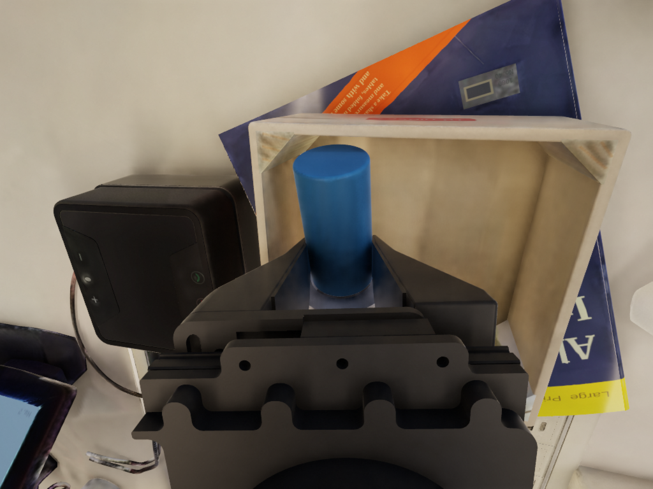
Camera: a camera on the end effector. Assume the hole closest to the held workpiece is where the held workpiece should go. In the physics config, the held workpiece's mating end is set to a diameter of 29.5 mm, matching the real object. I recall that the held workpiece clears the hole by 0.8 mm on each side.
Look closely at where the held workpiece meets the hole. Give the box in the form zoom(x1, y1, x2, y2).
zoom(230, 100, 470, 340)
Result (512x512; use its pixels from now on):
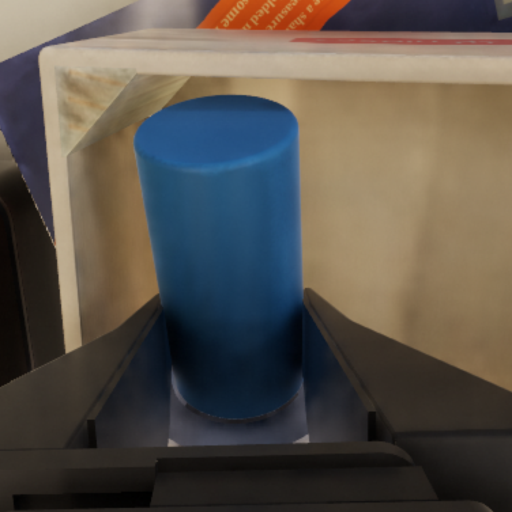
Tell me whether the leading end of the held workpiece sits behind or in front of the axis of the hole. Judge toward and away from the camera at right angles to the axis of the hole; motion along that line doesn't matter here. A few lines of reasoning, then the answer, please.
Leading end at [239, 373], hole at [238, 370]
Gap along the axis ≈ 2.4 mm
Pushed straight in, it lands at [240, 380]
Its miss has a component of 9.8 px toward the viewer
Scale that way ≈ 3.2 px/mm
Offset = 9.8 / 3.2 = 3.1 mm
So: in front
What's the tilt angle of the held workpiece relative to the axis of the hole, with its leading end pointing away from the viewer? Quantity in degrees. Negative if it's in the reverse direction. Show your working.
If it were straight, the held workpiece would be seen about 43° from end-on
It's seen about 47° from end-on
Its back end leans 47 - 43 = 4° away from the viewer, so its leading end points toward the viewer
So: -4
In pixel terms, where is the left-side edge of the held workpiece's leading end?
[175, 380]
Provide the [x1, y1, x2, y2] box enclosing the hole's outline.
[171, 324, 306, 423]
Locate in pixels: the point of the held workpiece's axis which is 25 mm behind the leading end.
[230, 285]
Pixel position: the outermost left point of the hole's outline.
[171, 377]
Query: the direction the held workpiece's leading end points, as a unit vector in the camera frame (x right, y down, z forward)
[0.10, 0.78, 0.62]
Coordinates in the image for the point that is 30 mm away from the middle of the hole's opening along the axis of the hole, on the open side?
[227, 270]
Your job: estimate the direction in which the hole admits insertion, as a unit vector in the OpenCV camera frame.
[0.10, 0.74, 0.67]
